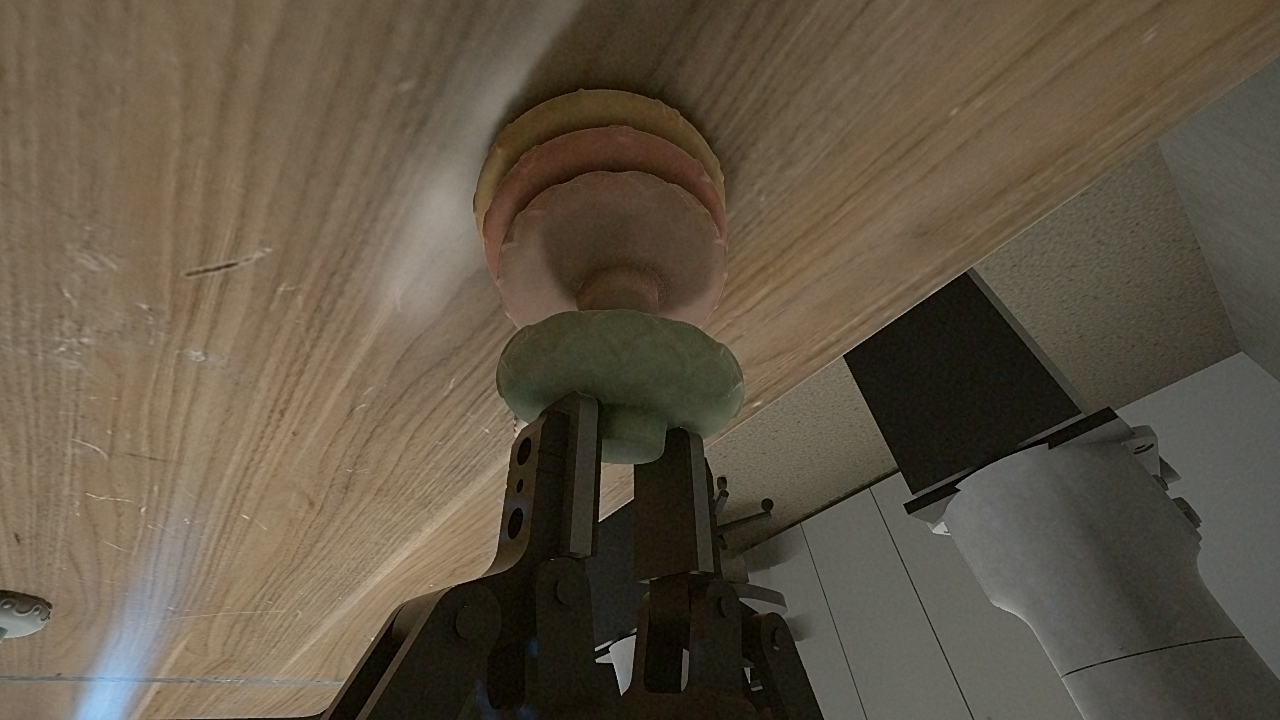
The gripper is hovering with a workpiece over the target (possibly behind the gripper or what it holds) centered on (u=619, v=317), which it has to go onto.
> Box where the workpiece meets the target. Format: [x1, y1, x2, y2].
[440, 120, 780, 460]
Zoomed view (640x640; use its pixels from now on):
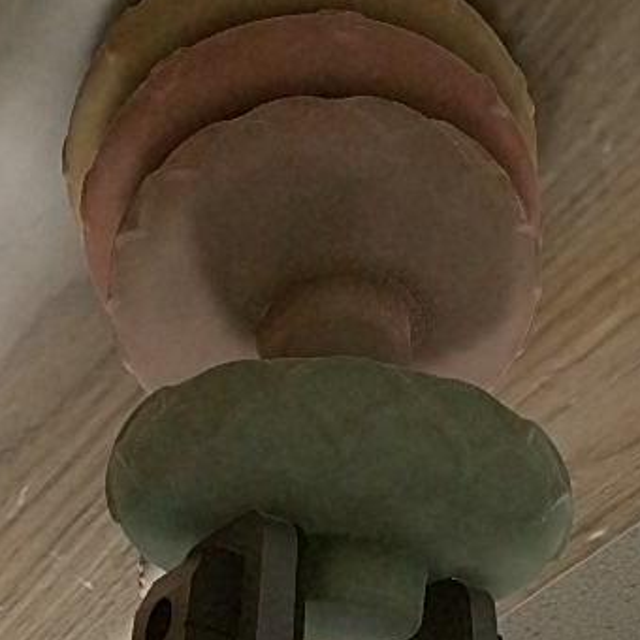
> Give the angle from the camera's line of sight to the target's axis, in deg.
44
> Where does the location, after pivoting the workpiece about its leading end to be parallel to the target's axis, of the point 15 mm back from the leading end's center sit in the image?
(356, 536)
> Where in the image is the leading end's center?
(345, 456)
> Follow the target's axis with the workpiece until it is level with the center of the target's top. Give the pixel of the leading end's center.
(331, 358)
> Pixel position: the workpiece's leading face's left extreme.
(140, 446)
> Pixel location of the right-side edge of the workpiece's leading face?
(554, 466)
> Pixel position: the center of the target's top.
(337, 372)
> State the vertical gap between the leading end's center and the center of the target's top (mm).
21.6
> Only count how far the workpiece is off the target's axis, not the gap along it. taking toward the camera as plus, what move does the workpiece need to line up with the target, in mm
-3.4 mm
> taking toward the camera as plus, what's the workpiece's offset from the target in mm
+3.4 mm
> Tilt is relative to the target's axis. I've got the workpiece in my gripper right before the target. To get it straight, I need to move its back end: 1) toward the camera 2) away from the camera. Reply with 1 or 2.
1
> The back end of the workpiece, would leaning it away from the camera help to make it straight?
No
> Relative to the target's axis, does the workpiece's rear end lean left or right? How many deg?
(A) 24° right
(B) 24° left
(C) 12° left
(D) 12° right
C
